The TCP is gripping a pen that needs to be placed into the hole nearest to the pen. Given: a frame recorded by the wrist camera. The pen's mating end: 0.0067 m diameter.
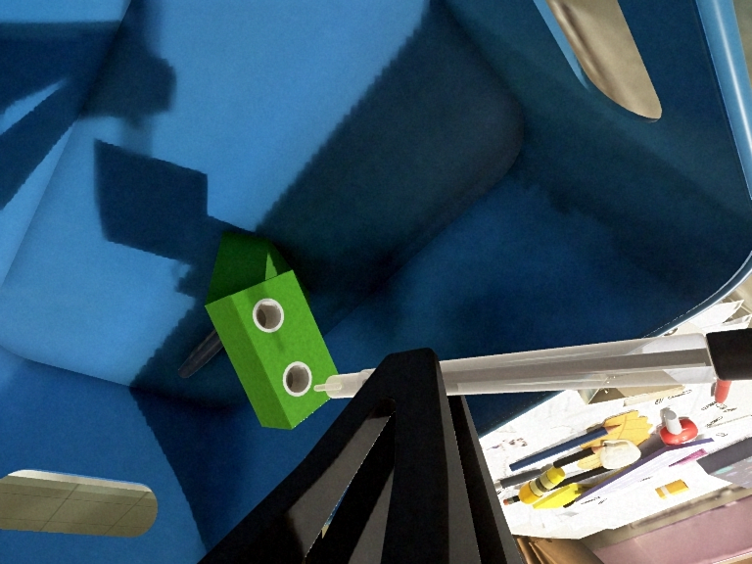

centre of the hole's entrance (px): [297, 378]

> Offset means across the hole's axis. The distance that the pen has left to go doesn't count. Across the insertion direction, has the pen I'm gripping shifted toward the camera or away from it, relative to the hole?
It has shifted away from the camera.

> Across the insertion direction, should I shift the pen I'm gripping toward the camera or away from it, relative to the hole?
I should shift it toward the camera.

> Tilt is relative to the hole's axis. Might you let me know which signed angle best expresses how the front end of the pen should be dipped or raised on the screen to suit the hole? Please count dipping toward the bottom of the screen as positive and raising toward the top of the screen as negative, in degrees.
-1.6°

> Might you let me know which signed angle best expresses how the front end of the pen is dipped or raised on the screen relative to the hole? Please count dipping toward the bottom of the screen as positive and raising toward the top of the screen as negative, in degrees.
+1.6°

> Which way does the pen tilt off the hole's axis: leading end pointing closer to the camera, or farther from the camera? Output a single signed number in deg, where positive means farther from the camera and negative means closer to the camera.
-4.4
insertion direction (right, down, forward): [-0.70, 0.21, 0.68]
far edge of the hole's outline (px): [309, 378]
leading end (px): [314, 388]
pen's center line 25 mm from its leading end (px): [372, 383]
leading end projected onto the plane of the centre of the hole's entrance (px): [301, 388]
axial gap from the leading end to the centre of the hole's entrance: 7.6 mm
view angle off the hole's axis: 33.0 degrees
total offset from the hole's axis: 3.6 mm
